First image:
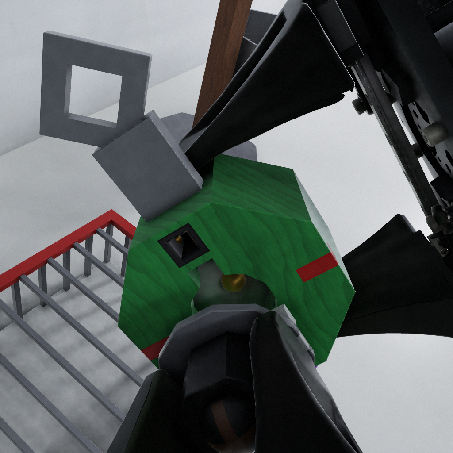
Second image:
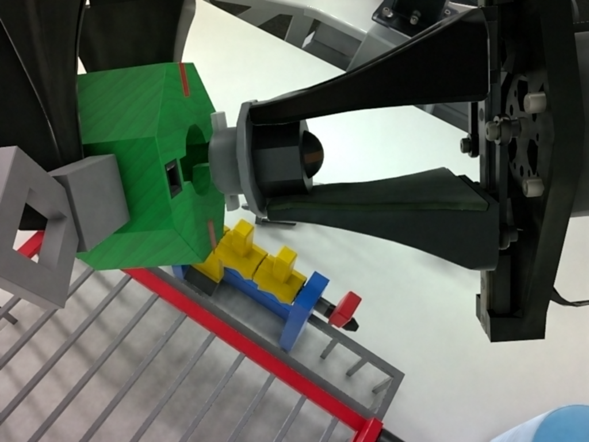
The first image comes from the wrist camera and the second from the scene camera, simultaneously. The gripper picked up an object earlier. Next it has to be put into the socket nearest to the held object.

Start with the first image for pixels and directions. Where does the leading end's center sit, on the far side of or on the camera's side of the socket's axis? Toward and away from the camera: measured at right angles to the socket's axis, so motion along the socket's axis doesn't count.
Far side

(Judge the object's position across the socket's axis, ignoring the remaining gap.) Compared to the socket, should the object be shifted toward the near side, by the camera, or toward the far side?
Toward the near side, 5 mm.

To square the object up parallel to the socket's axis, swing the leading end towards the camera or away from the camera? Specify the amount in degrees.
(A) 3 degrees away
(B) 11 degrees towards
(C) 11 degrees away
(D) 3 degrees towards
D

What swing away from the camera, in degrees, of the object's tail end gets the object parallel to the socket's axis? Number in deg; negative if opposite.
3

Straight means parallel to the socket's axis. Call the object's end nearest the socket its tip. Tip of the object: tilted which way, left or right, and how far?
2° to the right

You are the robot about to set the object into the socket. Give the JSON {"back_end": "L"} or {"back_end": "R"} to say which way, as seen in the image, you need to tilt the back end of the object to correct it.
{"back_end": "R"}
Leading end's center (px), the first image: (236, 336)
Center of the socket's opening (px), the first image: (234, 309)
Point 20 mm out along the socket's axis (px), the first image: (236, 357)
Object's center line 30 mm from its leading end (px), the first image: (236, 417)
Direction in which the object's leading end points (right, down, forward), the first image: [0.03, -0.42, 0.91]
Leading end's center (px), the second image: (218, 162)
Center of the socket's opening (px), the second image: (198, 160)
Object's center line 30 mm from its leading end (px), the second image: (301, 155)
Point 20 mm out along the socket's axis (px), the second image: (254, 155)
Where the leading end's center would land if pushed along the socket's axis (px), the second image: (203, 164)
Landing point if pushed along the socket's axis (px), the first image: (236, 323)
